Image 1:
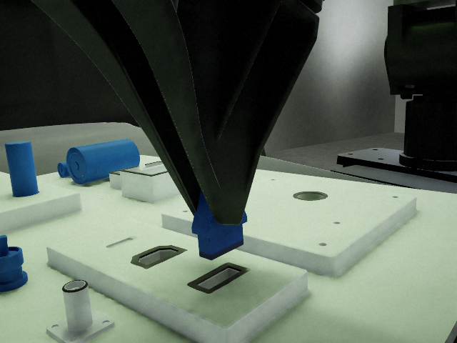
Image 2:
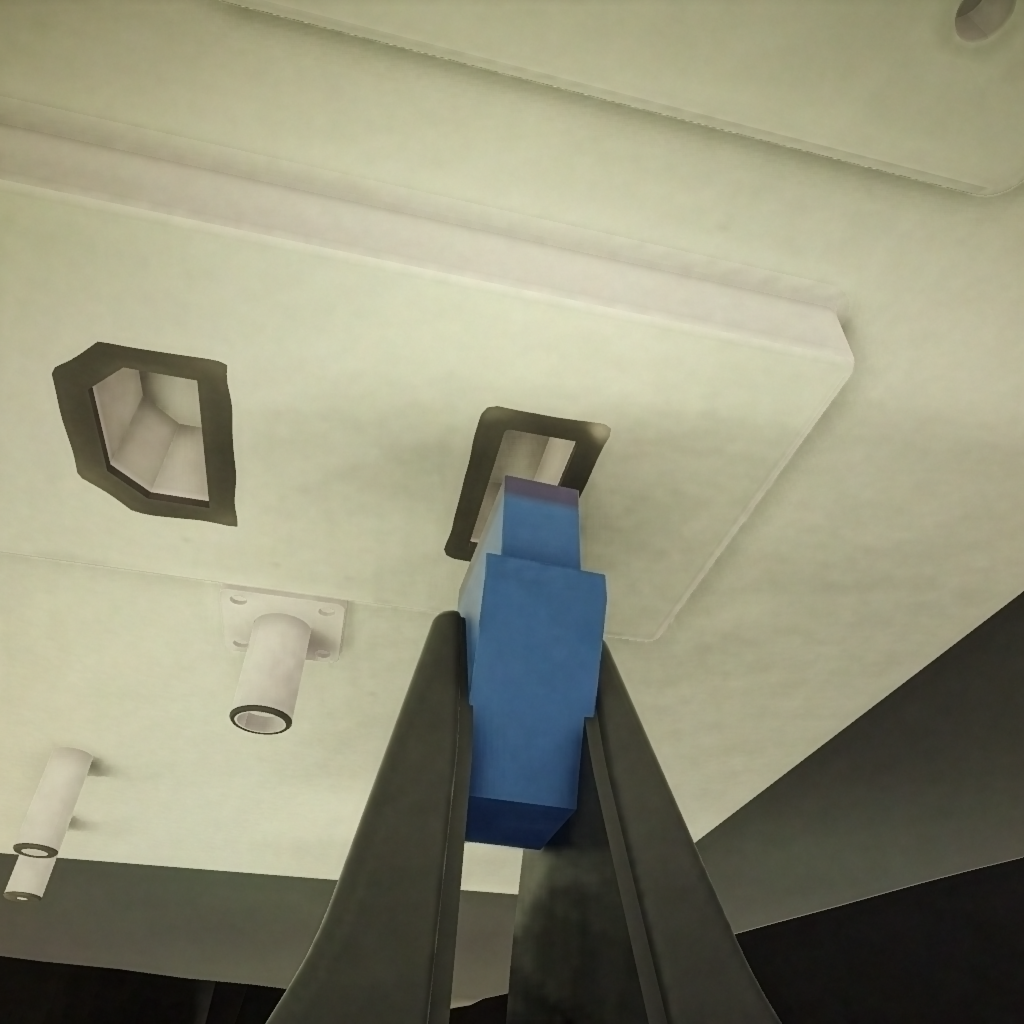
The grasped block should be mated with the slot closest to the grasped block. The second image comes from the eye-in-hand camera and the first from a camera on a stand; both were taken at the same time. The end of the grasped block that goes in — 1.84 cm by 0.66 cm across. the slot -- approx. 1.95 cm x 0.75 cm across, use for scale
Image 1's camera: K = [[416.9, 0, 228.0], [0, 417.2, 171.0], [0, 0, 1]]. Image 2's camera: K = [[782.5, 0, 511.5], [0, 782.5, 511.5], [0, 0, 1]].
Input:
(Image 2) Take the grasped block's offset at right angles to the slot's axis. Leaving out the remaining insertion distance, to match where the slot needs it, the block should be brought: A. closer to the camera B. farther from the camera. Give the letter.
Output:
B
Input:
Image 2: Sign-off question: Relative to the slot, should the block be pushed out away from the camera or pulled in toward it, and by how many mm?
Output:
Out away from the camera, 4.2 mm
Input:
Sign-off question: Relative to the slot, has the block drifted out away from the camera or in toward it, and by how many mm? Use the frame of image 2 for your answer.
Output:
In toward the camera, 4.2 mm
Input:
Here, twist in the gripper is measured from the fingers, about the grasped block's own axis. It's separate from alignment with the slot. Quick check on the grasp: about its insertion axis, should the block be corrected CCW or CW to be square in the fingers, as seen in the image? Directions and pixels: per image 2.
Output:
CCW
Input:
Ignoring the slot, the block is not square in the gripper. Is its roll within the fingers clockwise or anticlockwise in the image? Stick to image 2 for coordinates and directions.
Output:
Clockwise
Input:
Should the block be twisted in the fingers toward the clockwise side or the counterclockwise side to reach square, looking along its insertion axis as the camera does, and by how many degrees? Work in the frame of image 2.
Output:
the counterclockwise side, 2 degrees
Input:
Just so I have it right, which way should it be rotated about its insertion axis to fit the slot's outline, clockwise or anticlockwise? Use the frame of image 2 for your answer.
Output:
Anticlockwise
